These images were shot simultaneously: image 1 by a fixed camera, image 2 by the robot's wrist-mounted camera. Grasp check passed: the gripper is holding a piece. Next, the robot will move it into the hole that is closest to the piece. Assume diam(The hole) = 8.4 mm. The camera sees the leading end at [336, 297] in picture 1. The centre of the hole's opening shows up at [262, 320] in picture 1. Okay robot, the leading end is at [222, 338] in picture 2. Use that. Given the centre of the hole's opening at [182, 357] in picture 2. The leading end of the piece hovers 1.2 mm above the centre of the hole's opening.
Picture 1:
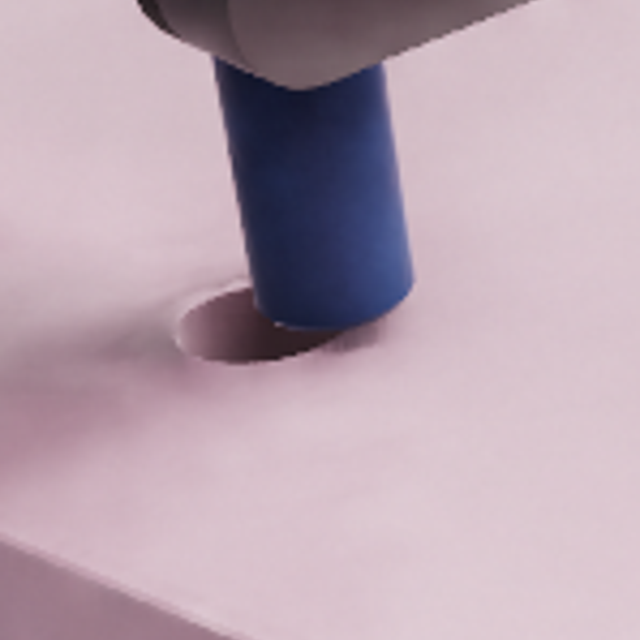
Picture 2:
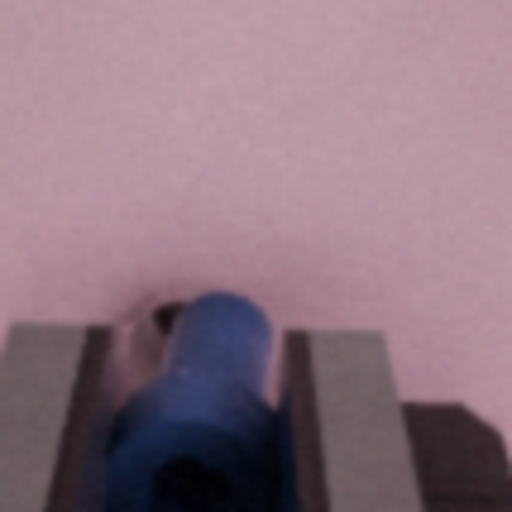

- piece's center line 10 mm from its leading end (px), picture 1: [305, 105]
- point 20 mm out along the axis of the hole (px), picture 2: [151, 468]
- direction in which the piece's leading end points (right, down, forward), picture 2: [0.07, -0.27, 0.96]
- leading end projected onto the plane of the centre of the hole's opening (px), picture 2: [224, 332]
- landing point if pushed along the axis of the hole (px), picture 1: [339, 320]

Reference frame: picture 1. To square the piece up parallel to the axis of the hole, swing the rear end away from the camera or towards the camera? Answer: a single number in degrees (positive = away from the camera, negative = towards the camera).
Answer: 2

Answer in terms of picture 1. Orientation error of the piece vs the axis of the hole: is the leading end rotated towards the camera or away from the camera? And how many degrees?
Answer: 2° away

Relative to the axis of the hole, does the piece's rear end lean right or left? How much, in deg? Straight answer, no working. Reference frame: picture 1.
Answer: 2° left

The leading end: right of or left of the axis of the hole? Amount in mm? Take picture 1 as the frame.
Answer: 3.6 mm right

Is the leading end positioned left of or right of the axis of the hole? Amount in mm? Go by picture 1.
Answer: 3.6 mm right

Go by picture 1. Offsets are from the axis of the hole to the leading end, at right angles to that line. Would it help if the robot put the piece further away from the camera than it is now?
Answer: Yes

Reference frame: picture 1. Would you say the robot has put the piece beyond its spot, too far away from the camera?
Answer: No

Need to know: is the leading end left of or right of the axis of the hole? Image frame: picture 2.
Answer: right
